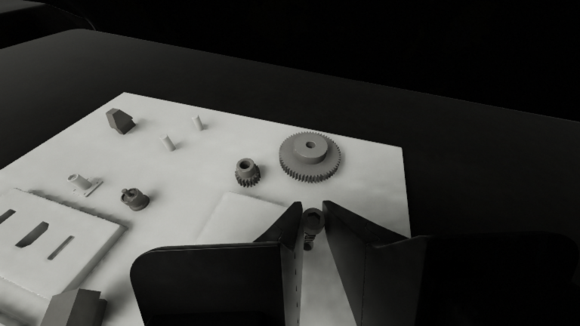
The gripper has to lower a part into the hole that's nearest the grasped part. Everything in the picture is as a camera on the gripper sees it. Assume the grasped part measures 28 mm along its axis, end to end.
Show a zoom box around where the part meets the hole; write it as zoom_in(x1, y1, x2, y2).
zoom_in(260, 190, 360, 290)
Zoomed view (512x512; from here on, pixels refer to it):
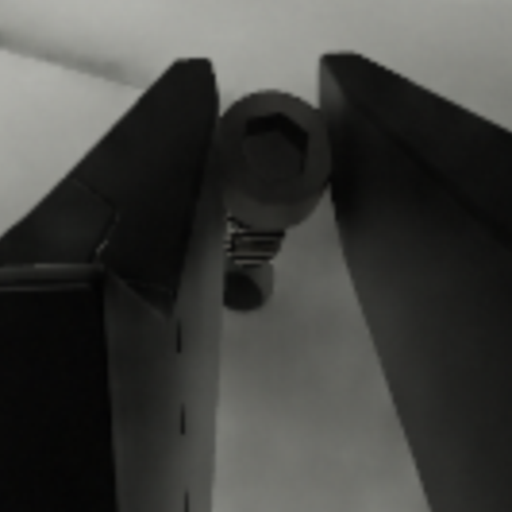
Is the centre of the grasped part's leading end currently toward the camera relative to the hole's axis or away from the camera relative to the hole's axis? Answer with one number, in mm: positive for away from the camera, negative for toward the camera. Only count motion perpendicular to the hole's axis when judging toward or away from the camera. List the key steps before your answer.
Bottom at (250, 233), hole at (241, 275)
Gap along the axis ≈ 12.3 mm
Pushed straight in, it lands at (242, 263)
Its miss has a component of 11.5 px away from the camera
Scale that way ≈ 7.49 px/mm
Offset = 11.5 / 7.49 = 1.5 mm
Answer: 1.5
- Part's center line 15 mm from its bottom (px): (262, 190)
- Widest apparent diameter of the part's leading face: 67 px
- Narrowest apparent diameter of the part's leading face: 62 px
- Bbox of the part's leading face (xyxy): [218, 201, 282, 267]
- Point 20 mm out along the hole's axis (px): (254, 225)
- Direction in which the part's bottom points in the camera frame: [-0.01, 0.63, 0.78]
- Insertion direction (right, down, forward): [-0.01, 0.63, 0.77]
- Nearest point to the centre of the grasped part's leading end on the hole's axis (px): (248, 245)
